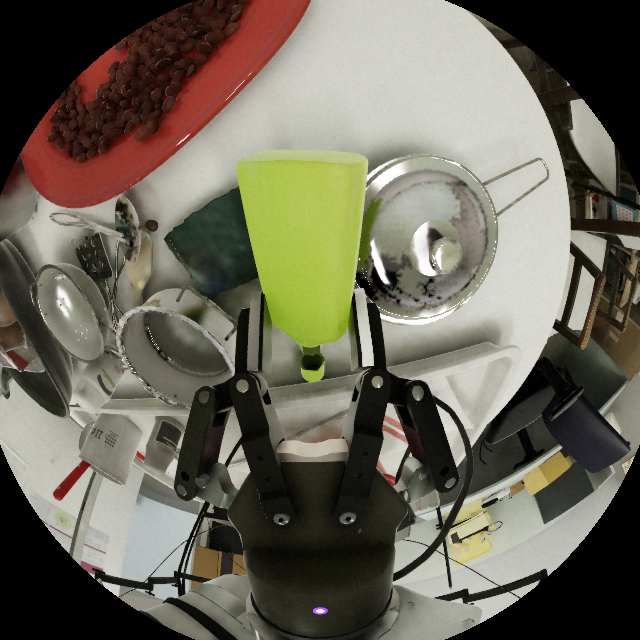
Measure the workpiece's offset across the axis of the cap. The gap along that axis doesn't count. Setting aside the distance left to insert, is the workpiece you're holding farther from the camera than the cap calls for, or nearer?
Nearer

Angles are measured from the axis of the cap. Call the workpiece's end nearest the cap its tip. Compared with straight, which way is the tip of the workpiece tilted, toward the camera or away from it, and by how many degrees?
Away from the camera, 6°
